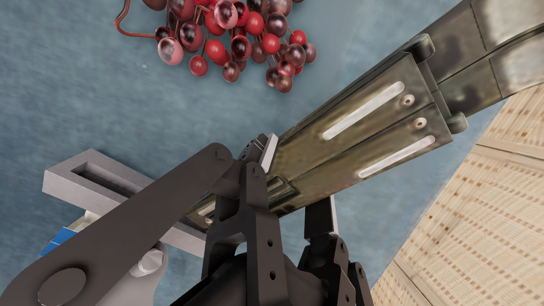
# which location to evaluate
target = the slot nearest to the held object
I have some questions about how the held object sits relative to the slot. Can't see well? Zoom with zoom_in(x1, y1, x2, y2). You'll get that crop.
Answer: zoom_in(120, 36, 390, 306)
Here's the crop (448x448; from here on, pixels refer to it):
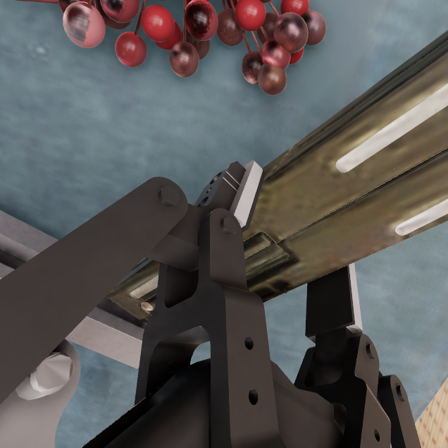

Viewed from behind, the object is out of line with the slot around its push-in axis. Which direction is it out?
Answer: Clockwise

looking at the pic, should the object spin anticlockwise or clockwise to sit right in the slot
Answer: anticlockwise

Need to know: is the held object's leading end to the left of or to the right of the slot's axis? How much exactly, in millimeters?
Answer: Right, 22 mm

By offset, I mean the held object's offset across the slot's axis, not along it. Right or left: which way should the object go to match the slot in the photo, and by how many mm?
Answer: Left, 22 mm

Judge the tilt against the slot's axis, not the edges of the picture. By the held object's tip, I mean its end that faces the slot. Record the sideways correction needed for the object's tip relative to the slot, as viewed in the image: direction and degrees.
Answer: Right, 11°

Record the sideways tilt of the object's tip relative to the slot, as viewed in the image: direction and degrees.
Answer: Left, 11°

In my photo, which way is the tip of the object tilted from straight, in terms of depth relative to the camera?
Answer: Away from the camera

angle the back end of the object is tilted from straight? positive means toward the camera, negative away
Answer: +7°
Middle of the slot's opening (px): (110, 300)
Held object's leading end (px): (146, 309)
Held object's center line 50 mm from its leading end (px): (193, 282)
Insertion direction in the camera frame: [-0.61, 0.69, 0.39]
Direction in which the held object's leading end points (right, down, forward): [-0.72, 0.51, 0.48]
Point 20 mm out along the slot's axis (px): (123, 282)
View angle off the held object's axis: 34 deg
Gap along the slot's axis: 10 mm
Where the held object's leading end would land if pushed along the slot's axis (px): (139, 317)
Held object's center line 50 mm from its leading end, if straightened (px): (185, 264)
